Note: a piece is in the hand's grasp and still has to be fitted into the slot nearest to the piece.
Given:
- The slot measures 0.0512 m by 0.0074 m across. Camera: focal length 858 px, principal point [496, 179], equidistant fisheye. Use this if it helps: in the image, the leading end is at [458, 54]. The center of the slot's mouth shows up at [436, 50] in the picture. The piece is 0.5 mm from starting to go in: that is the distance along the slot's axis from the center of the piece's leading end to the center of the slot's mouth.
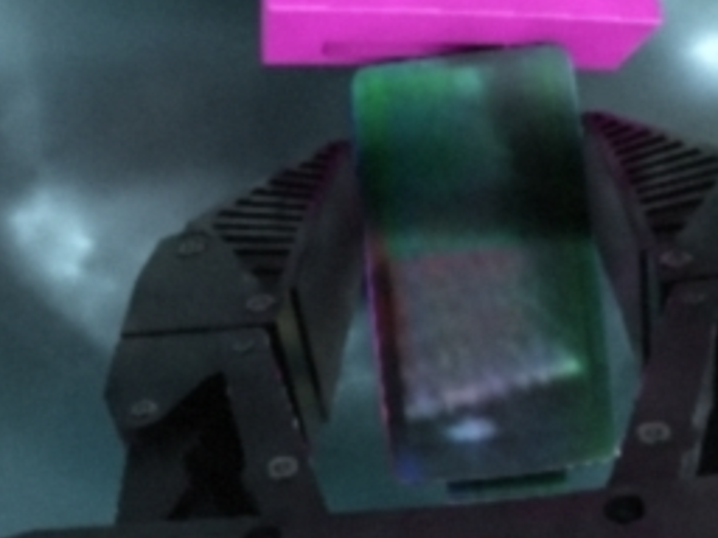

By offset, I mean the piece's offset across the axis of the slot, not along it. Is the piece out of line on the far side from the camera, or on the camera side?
On the far side from the camera, 2.4 mm.

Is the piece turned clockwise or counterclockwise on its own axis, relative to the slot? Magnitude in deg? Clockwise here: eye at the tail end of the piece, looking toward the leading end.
19 degrees counterclockwise

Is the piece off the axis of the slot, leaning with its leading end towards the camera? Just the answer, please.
yes

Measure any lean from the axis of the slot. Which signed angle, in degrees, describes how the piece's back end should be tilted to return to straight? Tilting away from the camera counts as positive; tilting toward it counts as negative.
-9°

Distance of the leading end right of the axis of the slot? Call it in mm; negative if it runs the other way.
+4.7

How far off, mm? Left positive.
-4.7 mm

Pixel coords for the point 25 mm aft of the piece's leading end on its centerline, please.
[470, 163]

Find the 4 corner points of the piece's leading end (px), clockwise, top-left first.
[354, 64], [561, 39], [560, 46], [359, 70]

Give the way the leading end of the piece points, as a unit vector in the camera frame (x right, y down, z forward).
[-0.11, -0.99, 0.12]

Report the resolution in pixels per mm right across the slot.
4.5

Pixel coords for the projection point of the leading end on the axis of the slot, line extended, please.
[436, 52]

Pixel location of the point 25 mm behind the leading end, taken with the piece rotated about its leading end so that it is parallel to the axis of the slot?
[469, 159]

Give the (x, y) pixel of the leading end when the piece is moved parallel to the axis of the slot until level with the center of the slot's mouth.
[458, 52]
